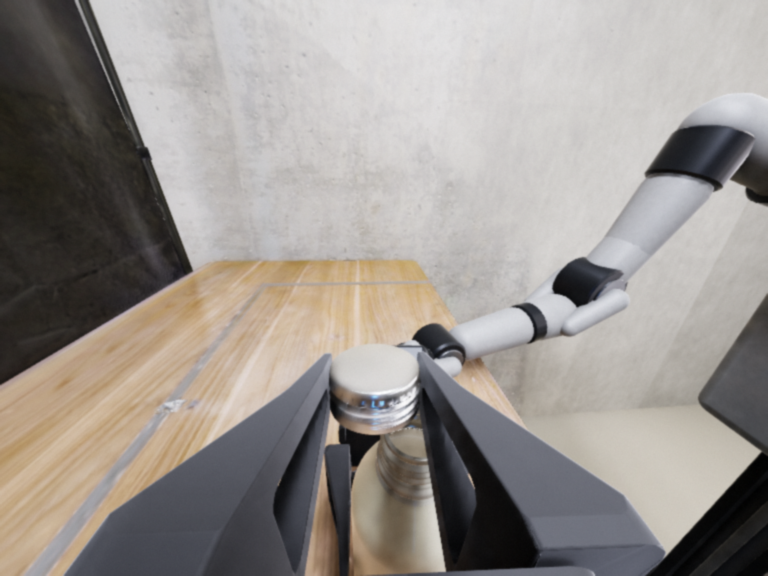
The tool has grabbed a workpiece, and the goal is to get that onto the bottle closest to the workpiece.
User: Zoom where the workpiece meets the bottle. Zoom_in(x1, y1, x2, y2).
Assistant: zoom_in(190, 260, 490, 560)
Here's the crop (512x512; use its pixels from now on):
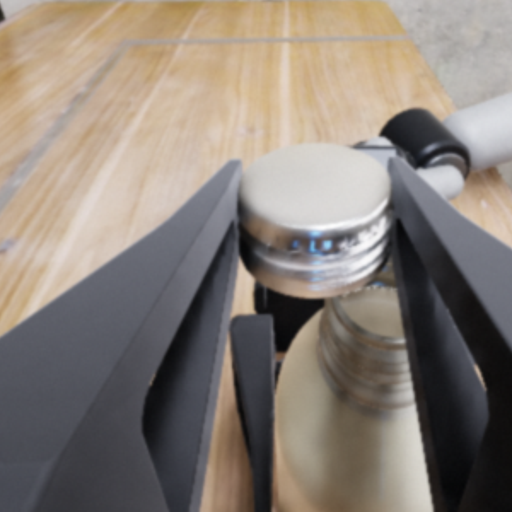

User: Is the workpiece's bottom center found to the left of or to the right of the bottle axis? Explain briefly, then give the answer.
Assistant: Bottom at (315, 236), bottle at (387, 284)
Gap along the axis ≈ 22.4 mm
Pushed straight on, it lands at (314, 297)
Its miss has a component of 71.7 px to the left
Scale that way ≈ 3.6 px/mm
Offset = 71.7 / 3.6 = 19.9 mm
So: Left

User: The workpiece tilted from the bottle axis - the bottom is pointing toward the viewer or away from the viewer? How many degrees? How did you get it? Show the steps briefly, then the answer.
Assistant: Bottom at (315, 236)
10 mm back along its center line: (315, 202)
If it were straight, that would be at (316, 206)
The difference has a component of 3.9 px away from the viewer
At about 2.96 px/mm, that's 3.9 / 2.96 = 1.3 mm
Its top leans asin(1.3 / 10) = 7° that way, so its bottom points toward the viewer
So: 7° toward

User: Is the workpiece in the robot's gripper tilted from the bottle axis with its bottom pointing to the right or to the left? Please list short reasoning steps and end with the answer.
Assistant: Bottom at (315, 236)
10 mm back along its center line: (315, 202)
If it were straight, that would be at (316, 206)
The difference has a component of 1.1 px to the left
At about 4.04 px/mm, that's 1.1 / 4.04 = 0.3 mm
Its top leans asin(0.3 / 10) = 2° that way, so its bottom points to the right
So: Right

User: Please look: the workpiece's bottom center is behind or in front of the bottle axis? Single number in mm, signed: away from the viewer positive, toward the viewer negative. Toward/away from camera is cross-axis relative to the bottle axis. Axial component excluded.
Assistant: -6.1

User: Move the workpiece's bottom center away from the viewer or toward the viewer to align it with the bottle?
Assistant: Away
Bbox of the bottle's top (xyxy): [329, 238, 446, 343]
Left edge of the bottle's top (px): (328, 278)
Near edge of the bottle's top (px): (388, 344)
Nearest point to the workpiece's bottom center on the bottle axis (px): (393, 225)
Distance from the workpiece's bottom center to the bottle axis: 20.9 mm
